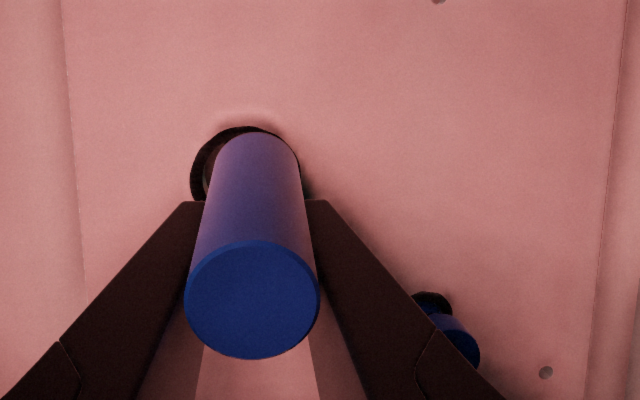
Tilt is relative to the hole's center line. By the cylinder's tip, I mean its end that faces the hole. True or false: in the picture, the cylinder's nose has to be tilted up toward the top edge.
False
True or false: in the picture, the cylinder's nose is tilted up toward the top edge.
True
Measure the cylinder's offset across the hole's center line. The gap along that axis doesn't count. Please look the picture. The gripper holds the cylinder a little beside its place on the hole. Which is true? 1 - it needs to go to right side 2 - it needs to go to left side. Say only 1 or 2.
2
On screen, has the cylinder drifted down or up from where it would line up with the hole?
Up
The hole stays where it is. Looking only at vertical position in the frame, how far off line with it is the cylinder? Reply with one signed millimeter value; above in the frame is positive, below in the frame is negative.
+3.0 mm
